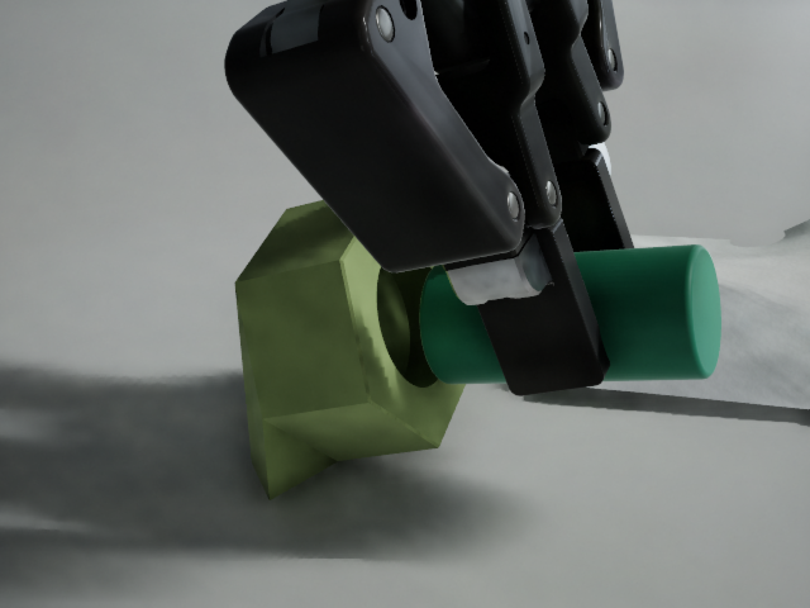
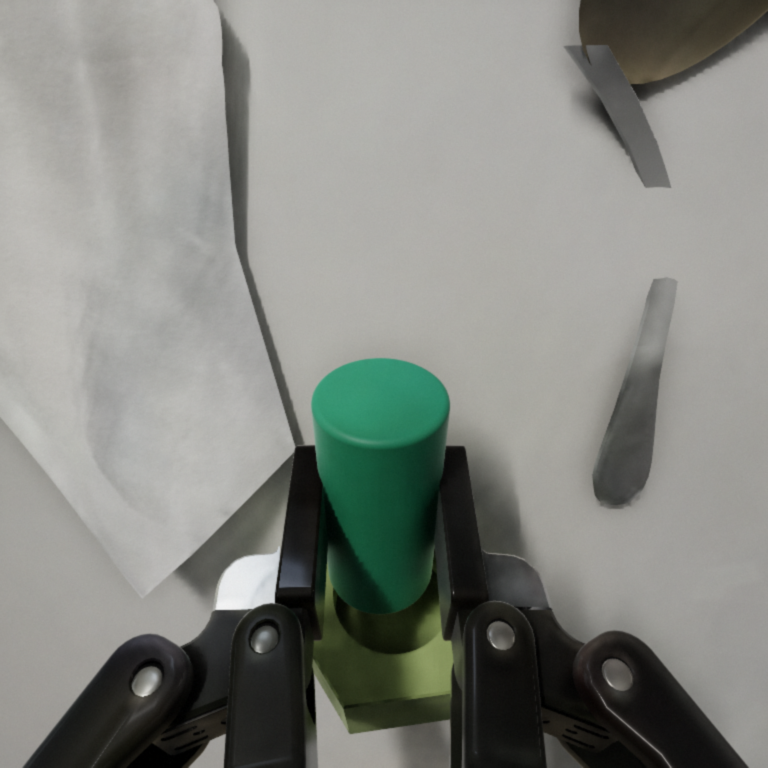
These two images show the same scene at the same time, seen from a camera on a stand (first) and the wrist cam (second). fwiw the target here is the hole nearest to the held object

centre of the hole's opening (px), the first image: (414, 316)
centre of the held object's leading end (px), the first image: (443, 322)
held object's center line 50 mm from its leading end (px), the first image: (654, 313)
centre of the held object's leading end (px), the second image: (380, 566)
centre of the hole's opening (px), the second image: (392, 589)
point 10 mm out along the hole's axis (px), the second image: (392, 573)
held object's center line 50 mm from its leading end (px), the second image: (380, 435)
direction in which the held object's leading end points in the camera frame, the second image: [-0.01, 0.79, 0.61]
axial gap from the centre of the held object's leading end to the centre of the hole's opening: 4.8 mm
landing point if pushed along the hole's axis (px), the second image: (380, 573)
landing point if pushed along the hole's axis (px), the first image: (426, 325)
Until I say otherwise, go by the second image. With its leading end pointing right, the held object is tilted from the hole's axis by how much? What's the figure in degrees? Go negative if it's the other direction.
-1
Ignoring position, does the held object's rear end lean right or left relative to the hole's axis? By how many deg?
right, 1 deg
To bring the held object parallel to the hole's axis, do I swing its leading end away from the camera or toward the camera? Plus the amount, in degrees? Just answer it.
away, 7 deg
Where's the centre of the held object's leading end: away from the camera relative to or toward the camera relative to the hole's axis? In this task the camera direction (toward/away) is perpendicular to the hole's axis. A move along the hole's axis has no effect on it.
away
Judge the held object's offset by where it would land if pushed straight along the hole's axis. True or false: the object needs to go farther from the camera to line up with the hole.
False
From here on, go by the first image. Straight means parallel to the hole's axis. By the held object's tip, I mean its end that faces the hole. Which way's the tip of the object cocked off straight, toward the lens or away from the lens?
Toward
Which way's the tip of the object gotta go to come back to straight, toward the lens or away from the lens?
Away
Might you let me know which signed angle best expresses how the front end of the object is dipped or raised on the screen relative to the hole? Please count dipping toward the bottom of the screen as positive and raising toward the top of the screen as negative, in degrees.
-7°
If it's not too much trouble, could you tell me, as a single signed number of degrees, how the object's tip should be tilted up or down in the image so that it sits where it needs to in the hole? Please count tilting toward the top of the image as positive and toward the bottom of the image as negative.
-7°
